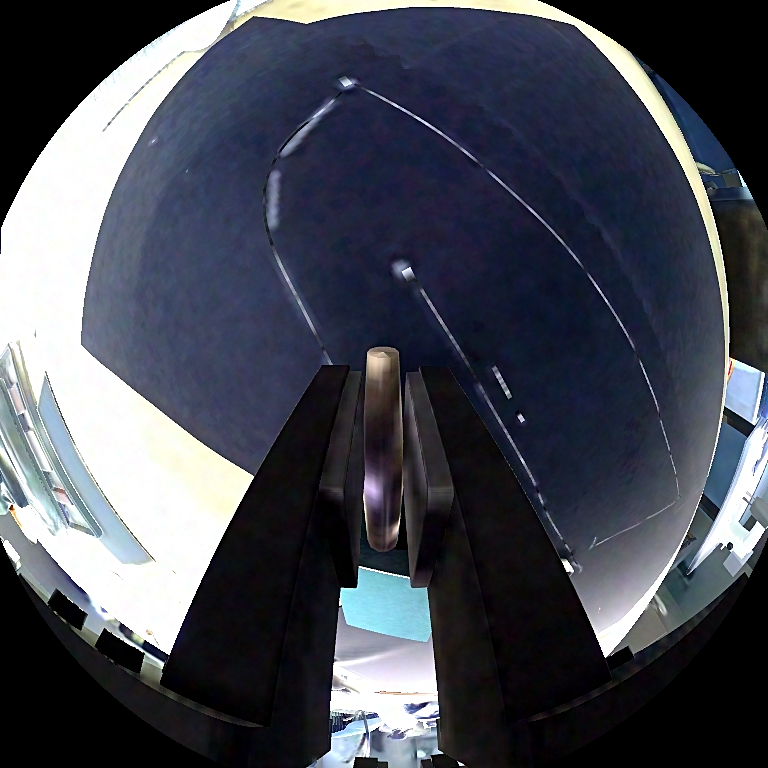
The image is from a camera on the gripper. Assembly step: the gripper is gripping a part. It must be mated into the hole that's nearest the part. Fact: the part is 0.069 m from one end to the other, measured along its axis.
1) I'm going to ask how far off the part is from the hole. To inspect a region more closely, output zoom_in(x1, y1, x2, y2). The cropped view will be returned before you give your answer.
zoom_in(290, 420, 440, 570)
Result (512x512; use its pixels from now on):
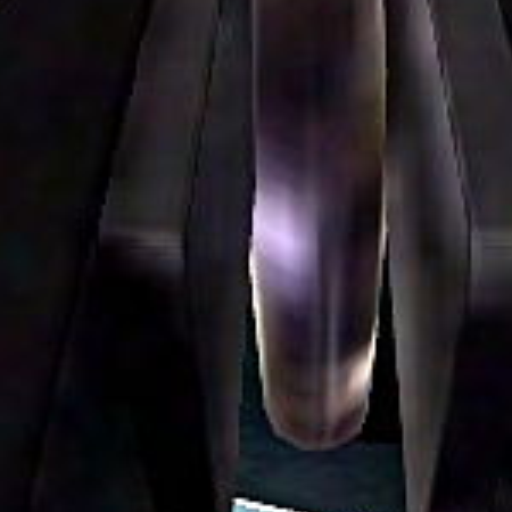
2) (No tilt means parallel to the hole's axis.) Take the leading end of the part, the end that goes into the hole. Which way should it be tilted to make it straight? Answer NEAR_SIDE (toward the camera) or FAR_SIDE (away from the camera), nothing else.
NEAR_SIDE
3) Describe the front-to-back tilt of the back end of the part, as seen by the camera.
Leaning toward the camera
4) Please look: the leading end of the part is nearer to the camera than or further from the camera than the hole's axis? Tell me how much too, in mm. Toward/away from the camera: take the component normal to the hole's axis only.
2.8 mm nearer
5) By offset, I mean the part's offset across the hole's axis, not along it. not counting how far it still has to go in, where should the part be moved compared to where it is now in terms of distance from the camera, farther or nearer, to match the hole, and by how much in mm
farther, 2.8 mm
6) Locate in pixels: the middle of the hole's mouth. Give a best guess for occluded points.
(380, 396)
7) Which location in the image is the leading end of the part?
(316, 407)
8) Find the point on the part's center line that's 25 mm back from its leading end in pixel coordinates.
(316, 260)
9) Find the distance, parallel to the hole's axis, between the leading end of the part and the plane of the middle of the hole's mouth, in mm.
1.3 mm
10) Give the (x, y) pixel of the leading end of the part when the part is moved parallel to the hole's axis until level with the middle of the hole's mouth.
(316, 415)
